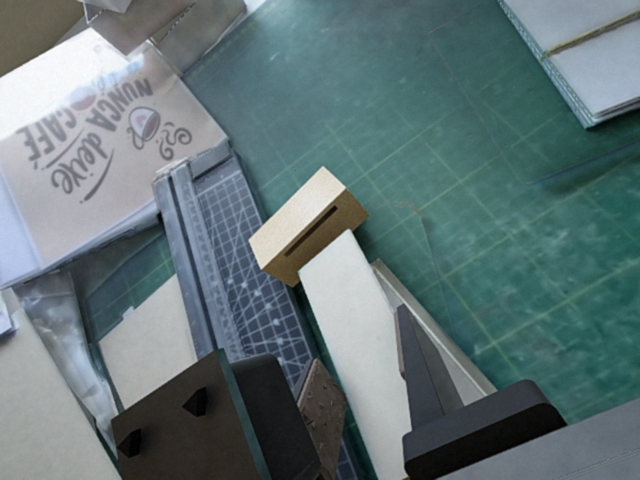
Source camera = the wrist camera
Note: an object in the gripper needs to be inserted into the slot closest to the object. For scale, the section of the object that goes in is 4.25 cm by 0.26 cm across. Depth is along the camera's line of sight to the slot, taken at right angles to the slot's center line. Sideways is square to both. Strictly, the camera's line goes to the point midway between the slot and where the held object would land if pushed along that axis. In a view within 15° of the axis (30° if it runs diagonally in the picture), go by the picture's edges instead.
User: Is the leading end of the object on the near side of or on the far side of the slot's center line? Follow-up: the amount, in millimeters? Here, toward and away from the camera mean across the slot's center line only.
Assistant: 3.2 mm to the far side
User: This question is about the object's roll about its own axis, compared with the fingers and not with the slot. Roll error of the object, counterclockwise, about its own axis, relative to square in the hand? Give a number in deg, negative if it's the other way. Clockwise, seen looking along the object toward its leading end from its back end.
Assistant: 11
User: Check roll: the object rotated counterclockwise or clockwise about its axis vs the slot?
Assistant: Counterclockwise
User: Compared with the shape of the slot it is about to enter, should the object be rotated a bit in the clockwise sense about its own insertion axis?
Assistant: Yes
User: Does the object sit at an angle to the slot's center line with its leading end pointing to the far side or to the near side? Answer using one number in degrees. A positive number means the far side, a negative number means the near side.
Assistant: -12
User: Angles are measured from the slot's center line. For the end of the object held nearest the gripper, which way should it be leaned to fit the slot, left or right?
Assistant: right
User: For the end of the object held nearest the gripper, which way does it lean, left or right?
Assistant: left
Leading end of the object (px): (322, 250)
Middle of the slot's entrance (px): (310, 231)
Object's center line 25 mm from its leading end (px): (339, 286)
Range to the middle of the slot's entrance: 18.7 cm
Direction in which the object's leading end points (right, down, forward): [-0.35, -0.75, 0.56]
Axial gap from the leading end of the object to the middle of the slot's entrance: 16.2 mm
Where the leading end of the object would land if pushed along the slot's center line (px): (311, 235)
